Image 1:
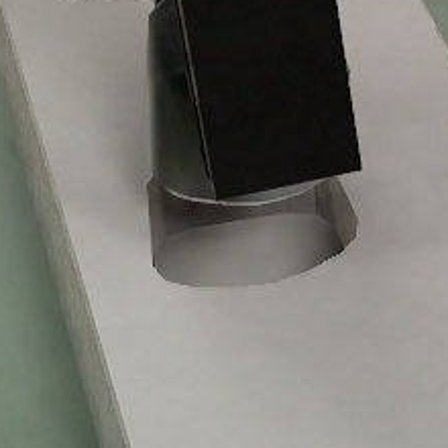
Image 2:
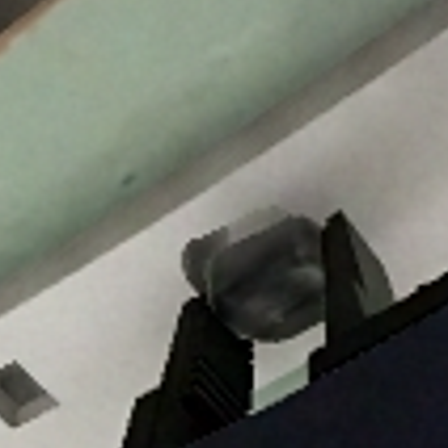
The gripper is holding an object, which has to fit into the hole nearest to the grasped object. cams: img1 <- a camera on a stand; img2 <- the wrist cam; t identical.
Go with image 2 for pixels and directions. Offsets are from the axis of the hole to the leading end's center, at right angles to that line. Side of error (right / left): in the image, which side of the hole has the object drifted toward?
Right

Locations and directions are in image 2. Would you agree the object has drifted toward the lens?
Yes

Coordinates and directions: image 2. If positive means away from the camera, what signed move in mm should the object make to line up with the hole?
+2.9 mm

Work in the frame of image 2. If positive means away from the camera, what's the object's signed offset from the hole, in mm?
-2.9 mm

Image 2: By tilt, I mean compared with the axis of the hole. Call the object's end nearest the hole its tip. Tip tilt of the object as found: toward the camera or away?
As found, the tip is tilted 6° toward the camera.

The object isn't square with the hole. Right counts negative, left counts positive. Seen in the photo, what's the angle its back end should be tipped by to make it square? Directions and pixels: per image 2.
5°
